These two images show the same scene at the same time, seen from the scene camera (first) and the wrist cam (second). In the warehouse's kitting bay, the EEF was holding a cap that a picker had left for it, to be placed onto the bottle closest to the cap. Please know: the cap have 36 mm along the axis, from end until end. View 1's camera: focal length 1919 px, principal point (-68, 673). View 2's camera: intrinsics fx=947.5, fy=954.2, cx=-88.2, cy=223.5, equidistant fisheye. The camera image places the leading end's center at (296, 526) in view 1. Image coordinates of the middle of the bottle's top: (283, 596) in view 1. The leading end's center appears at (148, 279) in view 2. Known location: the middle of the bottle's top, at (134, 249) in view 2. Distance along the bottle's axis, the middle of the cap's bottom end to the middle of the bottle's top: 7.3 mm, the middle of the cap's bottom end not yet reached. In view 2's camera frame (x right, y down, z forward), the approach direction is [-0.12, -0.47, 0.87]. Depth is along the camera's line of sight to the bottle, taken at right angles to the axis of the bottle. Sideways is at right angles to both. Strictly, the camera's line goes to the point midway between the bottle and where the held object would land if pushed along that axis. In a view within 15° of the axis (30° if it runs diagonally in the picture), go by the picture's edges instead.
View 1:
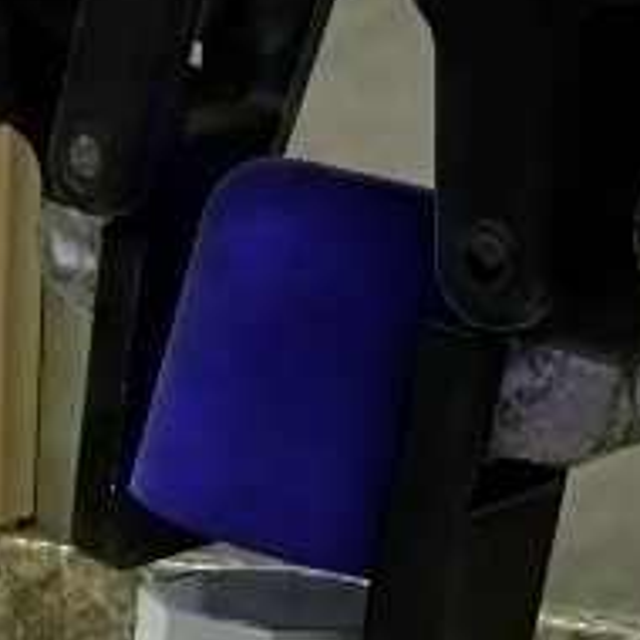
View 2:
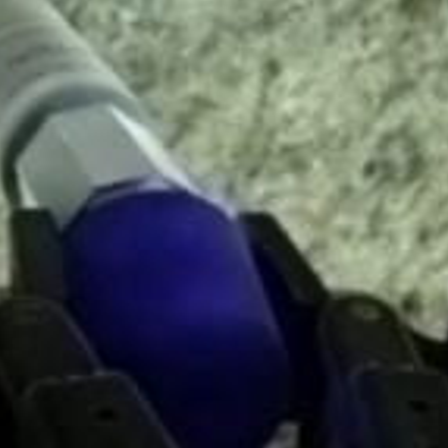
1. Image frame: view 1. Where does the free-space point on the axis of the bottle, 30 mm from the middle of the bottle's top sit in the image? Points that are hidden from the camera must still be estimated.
(304, 309)
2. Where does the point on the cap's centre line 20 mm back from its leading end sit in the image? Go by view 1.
(349, 341)
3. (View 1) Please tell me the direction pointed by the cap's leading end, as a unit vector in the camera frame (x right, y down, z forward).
[-0.21, 0.93, 0.31]
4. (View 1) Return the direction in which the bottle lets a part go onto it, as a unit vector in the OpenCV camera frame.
[-0.02, 0.97, 0.26]
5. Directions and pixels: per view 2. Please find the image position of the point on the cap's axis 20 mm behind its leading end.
(167, 357)
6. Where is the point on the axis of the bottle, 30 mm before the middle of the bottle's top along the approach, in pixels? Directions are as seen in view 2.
(196, 347)
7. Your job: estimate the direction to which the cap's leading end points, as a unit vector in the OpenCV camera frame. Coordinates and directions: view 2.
[0.05, -0.56, 0.83]
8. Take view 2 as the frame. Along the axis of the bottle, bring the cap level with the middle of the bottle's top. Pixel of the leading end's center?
(135, 257)
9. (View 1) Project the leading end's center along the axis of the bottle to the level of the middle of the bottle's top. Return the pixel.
(291, 594)
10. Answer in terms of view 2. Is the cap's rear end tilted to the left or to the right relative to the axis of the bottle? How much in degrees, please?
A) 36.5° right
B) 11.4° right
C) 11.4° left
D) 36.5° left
C
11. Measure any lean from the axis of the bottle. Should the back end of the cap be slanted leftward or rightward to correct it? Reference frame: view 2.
It should be slanted rightward.
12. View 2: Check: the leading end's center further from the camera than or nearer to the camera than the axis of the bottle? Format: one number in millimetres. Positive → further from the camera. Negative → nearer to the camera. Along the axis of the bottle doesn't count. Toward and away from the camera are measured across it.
+1
